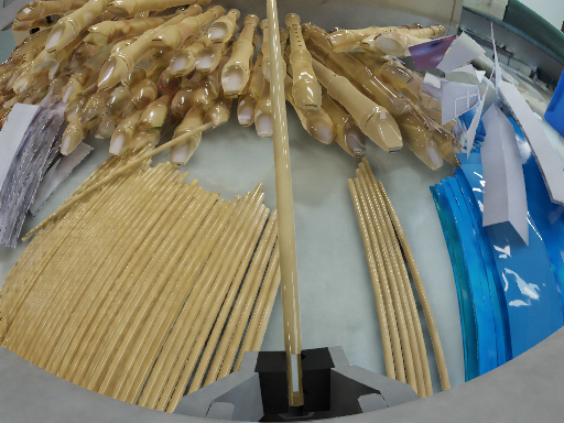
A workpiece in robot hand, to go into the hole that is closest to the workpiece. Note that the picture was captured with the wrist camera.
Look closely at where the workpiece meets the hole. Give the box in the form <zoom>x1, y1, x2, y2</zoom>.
<zoom>250, 303, 370, 423</zoom>
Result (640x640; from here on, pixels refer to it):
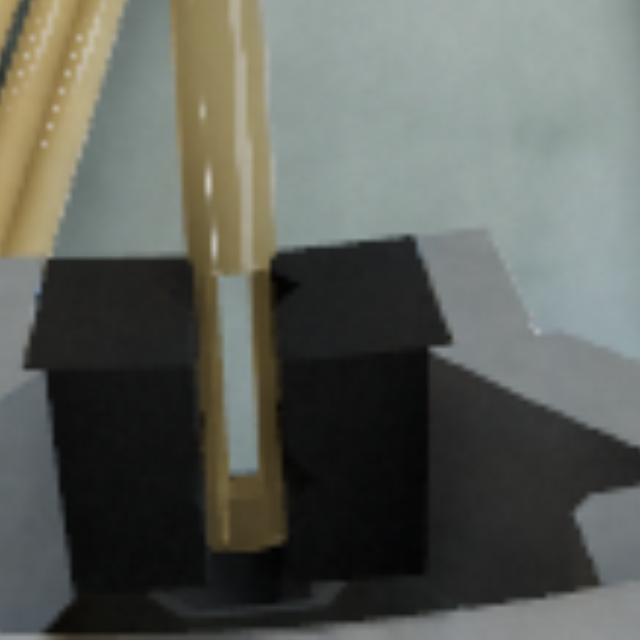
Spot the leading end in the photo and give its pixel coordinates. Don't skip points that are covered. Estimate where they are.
(247, 539)
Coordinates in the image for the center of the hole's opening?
(242, 568)
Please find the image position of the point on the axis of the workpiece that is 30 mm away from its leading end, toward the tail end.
(225, 146)
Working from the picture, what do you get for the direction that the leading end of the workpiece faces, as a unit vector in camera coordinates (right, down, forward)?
[0.06, 0.97, -0.23]
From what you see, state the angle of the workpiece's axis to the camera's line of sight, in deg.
59.1 deg
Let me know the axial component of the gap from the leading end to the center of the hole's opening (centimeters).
0.41 cm
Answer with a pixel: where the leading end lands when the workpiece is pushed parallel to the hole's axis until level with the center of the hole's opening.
(245, 583)
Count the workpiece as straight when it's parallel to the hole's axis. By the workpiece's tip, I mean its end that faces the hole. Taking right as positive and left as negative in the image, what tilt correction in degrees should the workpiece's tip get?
-4.8°
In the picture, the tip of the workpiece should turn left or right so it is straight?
left
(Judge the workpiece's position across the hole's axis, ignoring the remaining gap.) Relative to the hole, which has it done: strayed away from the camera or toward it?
toward
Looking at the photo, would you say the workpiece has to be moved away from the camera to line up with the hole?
Yes
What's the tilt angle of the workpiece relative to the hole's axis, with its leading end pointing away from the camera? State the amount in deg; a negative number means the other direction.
-3.5
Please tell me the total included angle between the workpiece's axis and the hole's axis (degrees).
5.9 deg
